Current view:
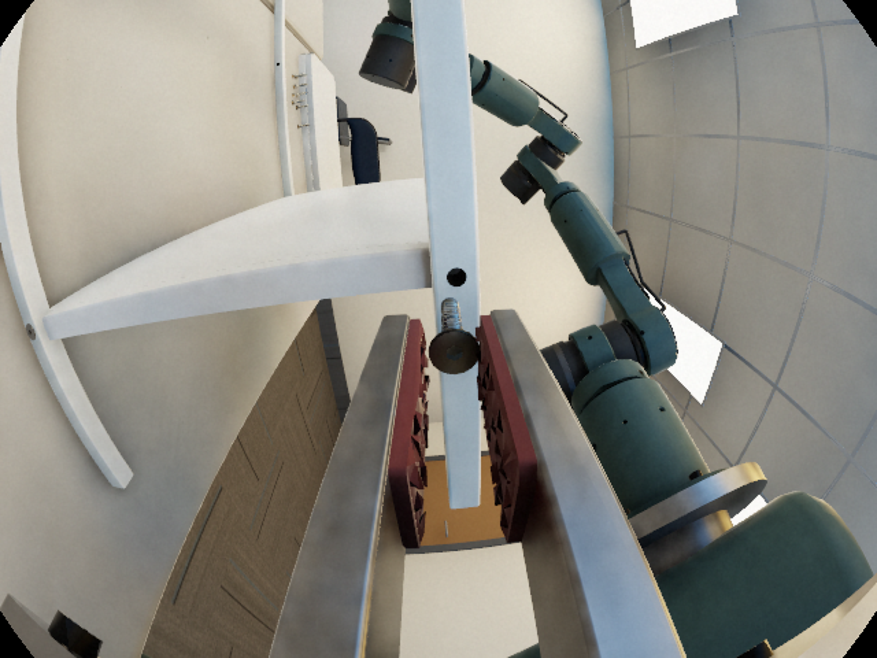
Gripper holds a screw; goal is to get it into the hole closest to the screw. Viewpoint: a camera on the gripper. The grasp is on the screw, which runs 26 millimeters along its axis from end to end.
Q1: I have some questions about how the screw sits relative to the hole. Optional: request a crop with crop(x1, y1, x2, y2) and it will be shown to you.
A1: crop(360, 240, 500, 380)
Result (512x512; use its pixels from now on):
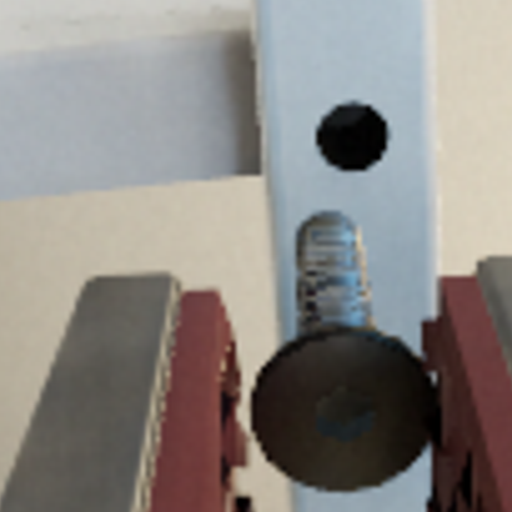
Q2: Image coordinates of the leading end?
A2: [327, 239]
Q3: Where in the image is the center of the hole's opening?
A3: [352, 137]
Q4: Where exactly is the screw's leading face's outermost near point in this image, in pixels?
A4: [318, 209]
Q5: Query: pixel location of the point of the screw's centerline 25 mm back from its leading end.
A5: [343, 408]
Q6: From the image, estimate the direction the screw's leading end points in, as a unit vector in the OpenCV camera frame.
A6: [-0.01, -0.43, 0.90]
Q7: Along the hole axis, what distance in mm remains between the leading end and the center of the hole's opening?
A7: 20.5 mm
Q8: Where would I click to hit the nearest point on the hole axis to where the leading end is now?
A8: [384, 227]
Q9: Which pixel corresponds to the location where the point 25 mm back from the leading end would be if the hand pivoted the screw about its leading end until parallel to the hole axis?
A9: [370, 415]
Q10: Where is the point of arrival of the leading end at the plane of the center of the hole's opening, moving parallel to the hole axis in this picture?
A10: [304, 147]
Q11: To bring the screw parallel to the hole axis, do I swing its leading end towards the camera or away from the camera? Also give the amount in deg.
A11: Towards, 2 degrees
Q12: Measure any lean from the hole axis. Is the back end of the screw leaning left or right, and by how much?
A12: Left, 3°
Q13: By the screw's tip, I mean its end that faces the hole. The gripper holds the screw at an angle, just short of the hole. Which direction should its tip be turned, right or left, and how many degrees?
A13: Left, 3 degrees
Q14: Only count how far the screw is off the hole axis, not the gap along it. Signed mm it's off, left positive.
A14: 4.2 mm
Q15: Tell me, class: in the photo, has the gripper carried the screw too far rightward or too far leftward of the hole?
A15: It has carried it too far leftward.
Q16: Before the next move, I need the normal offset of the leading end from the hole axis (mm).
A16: 4.2 mm
